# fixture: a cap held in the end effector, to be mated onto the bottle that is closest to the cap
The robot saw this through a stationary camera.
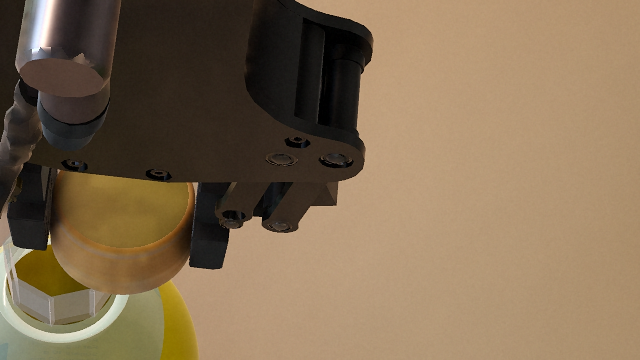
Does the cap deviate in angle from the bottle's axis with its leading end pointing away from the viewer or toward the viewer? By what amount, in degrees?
5° toward
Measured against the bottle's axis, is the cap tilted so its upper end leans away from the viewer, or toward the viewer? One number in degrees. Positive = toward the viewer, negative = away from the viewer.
-5
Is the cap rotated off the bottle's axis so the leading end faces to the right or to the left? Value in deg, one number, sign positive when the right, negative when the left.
-1
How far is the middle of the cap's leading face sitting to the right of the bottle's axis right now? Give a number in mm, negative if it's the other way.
13.5
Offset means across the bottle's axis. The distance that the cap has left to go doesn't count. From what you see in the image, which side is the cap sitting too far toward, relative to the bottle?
The right
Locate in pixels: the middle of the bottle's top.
(61, 250)
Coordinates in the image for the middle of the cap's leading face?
(122, 234)
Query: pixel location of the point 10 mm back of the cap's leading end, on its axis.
(123, 209)
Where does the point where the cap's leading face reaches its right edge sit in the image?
(193, 235)
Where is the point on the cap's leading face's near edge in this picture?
(122, 296)
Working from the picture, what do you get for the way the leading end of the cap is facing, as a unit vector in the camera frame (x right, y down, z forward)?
[-0.12, 0.56, 0.82]
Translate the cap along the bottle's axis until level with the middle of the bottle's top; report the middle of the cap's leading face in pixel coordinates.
(121, 251)
